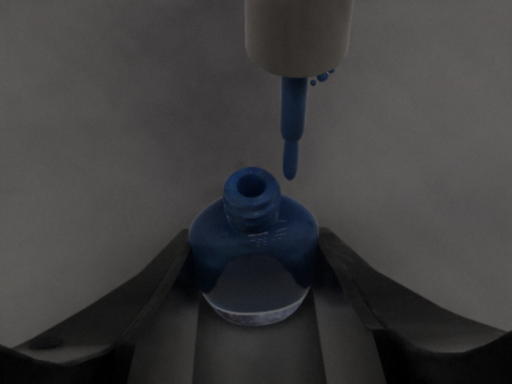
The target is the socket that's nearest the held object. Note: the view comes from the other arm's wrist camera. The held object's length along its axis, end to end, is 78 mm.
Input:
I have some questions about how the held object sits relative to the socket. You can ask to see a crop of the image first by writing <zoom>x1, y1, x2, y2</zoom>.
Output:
<zoom>180, 90, 360, 270</zoom>
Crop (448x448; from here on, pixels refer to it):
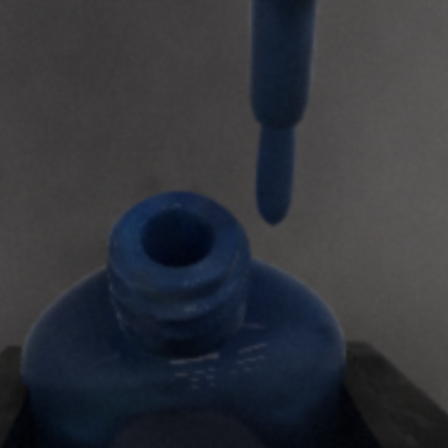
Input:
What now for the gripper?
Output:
Move the held object 0.0082 m left. Then push it straight in.
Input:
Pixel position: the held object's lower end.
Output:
(273, 219)
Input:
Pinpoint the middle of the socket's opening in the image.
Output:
(177, 236)
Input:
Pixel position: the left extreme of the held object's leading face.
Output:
(256, 219)
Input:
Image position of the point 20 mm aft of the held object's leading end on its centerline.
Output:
(281, 48)
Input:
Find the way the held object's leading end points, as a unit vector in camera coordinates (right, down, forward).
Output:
[0.02, 0.61, 0.79]
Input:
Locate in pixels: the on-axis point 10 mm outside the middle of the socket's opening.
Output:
(174, 162)
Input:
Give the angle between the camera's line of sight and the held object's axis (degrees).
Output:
39°
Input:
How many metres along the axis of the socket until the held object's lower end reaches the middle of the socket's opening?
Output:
0.0017 m
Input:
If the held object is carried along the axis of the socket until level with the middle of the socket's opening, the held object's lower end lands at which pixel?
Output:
(272, 231)
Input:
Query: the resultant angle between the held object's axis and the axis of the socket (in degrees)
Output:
1°
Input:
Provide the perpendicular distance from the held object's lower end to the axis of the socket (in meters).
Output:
0.0083 m
